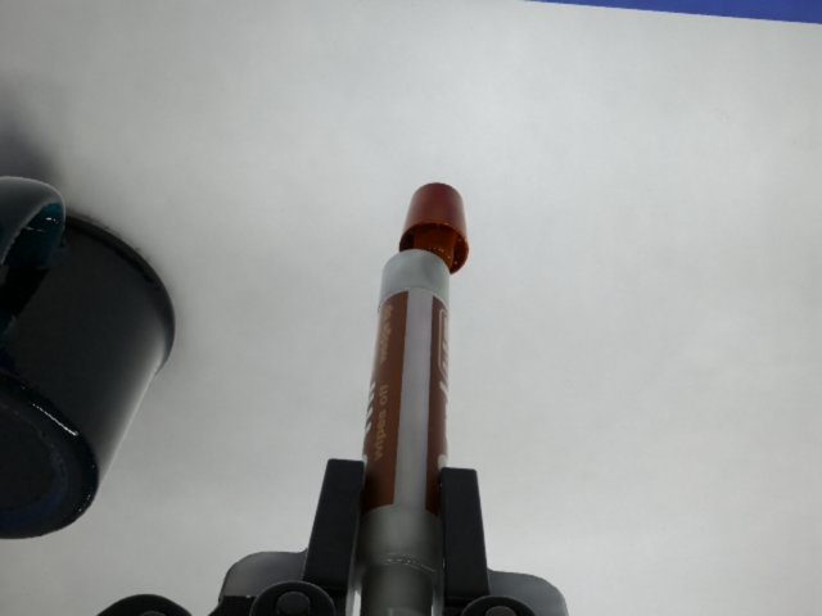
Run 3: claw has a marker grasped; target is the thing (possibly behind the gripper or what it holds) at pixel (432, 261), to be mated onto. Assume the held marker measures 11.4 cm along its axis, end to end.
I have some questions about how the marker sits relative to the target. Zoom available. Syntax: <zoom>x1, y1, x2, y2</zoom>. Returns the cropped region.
<zoom>330, 250, 490, 410</zoom>
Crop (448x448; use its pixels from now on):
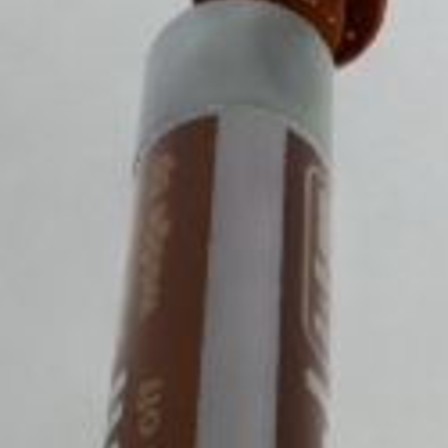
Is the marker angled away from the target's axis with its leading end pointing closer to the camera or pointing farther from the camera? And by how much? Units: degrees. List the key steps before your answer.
Leading end at [239, 75]
30 mm back along its center line: [226, 290]
If it were straight, that would be at [222, 288]
The difference has a component of 1.7 px farther from the camera
At about 9.43 px/mm, that's 1.7 / 9.43 = 0.2 mm
Its tail end leans asin(0.2 / 30) = 0° that way
Answer: 0°
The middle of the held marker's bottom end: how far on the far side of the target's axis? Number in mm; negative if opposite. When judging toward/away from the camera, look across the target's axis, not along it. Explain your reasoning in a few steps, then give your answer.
Leading end at [239, 75], target at [286, 32]
Gap along the axis ≈ 2.5 mm
Pushed straight on, it lands at [241, 59]
Its miss has a component of 30.2 px farther from the camera
Scale that way ≈ 9.06 px/mm
Offset = 30.2 / 9.06 = 3.3 mm
Answer: 3.3
